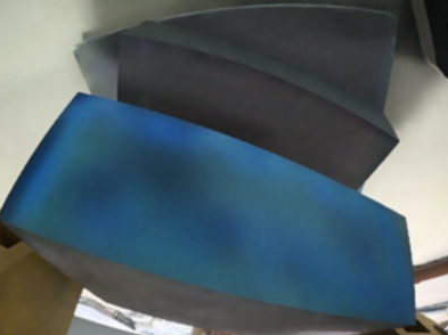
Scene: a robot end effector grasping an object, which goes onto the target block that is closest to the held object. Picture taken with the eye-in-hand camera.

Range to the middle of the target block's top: 9.2 cm
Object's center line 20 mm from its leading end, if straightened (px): [210, 303]
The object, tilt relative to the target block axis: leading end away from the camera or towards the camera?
Towards
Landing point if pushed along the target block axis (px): [237, 164]
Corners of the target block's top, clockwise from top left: [119, 33], [404, 142], [302, 245], [116, 187]
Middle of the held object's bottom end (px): [224, 234]
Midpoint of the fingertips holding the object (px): [218, 264]
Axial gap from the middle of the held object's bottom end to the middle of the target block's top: 29.7 mm
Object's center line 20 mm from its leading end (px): [210, 306]
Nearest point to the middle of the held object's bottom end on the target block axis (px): [226, 234]
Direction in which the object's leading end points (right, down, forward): [0.19, -0.87, 0.46]
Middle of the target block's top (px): [238, 163]
